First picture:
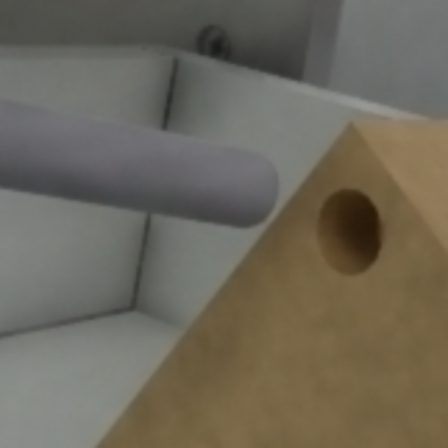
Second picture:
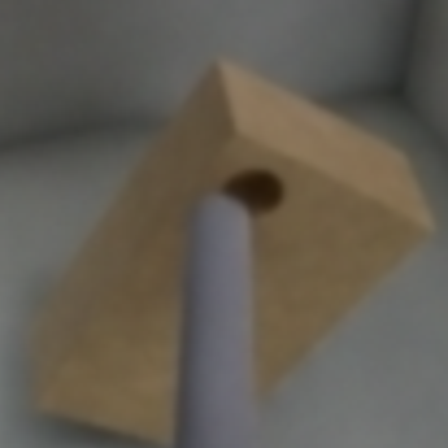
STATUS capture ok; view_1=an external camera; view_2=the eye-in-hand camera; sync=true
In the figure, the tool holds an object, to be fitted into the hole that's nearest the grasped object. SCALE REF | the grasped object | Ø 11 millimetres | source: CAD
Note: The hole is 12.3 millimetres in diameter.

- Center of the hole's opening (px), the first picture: (348,232)
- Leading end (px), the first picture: (258,191)
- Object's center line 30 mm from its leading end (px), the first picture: (83,158)
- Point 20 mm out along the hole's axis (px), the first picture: (249,238)
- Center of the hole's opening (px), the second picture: (252,193)
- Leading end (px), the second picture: (218,214)
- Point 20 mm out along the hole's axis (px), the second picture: (268,257)
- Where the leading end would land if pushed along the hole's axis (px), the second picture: (211,180)
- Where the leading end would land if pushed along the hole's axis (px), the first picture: (313,189)
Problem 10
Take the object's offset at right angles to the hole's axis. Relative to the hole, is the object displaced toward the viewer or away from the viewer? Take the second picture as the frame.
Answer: Toward the viewer
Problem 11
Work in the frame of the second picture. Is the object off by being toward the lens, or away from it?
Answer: Toward the lens, 5.5 mm.
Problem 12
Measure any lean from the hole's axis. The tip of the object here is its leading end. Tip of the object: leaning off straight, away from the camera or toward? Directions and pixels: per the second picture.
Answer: Away
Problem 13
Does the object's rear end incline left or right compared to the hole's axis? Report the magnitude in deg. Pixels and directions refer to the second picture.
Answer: Left, 5.8 deg
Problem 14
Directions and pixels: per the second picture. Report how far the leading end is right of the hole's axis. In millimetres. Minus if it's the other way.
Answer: -7.2
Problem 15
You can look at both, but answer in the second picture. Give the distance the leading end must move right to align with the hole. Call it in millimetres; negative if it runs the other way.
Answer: 7.2
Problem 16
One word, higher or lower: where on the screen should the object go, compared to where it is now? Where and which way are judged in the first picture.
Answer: lower
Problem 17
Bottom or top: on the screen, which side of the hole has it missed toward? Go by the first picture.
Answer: top
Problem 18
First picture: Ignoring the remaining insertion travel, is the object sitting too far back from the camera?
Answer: Yes.
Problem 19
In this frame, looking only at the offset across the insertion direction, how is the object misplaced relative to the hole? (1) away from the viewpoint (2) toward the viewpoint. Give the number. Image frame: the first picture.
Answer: 1
